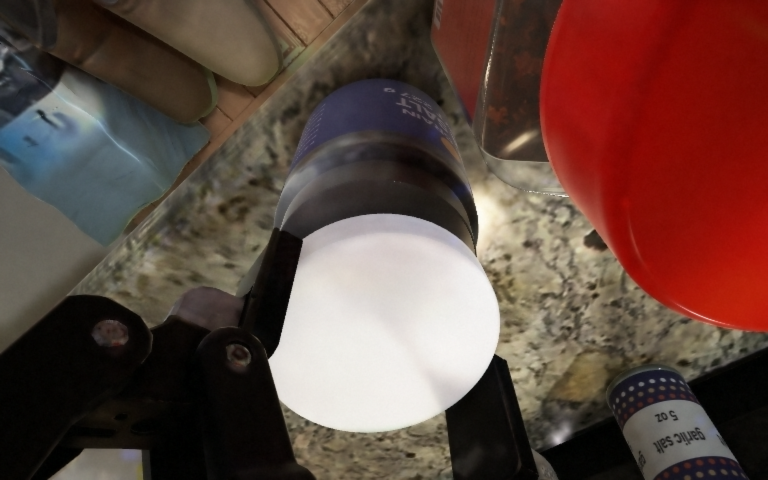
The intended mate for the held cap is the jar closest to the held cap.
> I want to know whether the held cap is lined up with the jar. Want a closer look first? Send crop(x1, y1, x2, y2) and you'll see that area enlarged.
crop(230, 90, 570, 430)
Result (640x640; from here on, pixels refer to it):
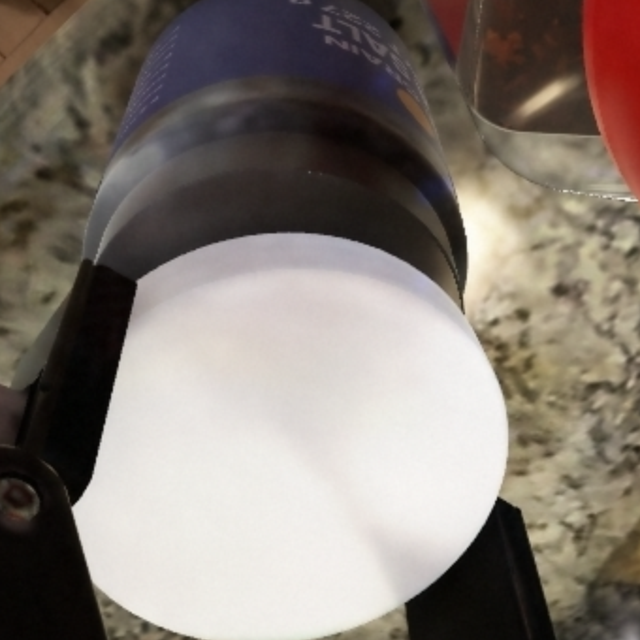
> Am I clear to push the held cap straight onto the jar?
Not yet. Tilt the held cap's rear end 5 degrees to the left and 8 degrees further from the camera, pivoting on its leading end. Shift the held cap 10.9 mm nearer to the camera. Then slide it straight on.
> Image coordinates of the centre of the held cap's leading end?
(276, 431)
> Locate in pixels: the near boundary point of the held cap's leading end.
(273, 229)
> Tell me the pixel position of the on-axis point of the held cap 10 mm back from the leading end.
(282, 473)
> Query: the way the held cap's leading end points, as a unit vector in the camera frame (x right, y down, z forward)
[-0.10, -0.44, 0.89]
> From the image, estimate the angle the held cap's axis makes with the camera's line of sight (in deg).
36 degrees
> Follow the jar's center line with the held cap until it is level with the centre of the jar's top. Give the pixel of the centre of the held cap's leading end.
(276, 393)
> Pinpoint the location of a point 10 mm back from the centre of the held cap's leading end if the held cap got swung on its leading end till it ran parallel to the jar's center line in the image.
(276, 481)
